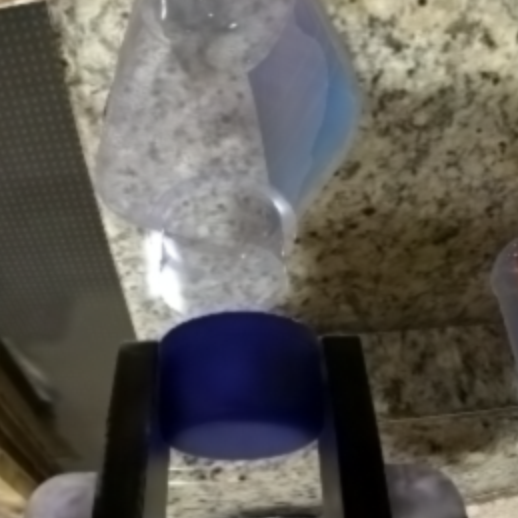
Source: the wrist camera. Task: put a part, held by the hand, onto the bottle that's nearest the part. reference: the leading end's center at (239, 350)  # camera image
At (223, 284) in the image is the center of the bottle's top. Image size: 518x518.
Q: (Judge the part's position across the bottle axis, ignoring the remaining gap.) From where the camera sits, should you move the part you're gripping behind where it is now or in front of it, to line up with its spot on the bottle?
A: In front
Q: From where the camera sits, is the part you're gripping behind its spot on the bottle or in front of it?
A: Behind
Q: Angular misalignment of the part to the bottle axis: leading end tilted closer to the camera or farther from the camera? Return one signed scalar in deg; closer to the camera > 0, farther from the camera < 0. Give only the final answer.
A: 6.5
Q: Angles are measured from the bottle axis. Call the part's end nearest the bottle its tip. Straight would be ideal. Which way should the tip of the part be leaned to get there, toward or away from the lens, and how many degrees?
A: Away from the lens, 6.5°
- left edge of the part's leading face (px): (157, 351)
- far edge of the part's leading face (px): (239, 382)
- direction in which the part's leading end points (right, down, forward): [-0.01, -0.83, 0.56]
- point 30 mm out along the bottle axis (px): (226, 423)
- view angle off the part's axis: 63.9 degrees
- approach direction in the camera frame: [-0.02, -0.76, 0.65]
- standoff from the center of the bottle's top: 12.7 mm
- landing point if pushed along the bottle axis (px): (237, 297)
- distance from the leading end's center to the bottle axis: 5.1 mm
